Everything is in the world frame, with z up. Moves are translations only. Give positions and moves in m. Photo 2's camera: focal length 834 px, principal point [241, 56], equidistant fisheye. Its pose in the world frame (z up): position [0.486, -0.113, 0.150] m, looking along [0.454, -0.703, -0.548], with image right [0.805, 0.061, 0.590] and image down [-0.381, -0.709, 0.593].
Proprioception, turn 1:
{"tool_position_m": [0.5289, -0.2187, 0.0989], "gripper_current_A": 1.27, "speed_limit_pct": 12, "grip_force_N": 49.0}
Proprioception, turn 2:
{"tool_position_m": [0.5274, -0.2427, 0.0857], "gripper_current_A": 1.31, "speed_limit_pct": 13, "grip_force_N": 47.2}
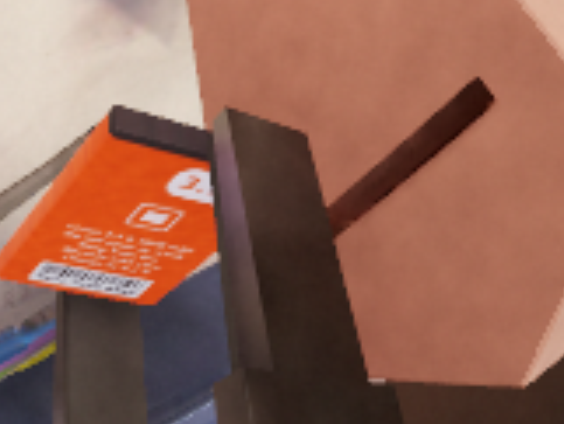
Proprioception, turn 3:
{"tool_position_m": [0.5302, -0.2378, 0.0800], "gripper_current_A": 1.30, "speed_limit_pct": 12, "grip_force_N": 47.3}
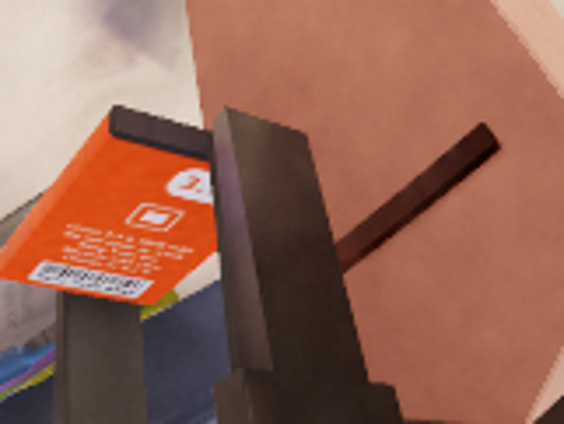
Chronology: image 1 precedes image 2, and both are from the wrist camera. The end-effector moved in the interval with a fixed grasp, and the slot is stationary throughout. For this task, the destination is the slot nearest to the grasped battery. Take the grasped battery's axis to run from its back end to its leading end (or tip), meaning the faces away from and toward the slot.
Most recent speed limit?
12%
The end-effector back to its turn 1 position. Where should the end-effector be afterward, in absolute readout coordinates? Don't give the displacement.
[0.5289, -0.2187, 0.0989]
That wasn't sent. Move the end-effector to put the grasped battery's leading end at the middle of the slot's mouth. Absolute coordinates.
[0.5598, -0.2358, 0.0958]
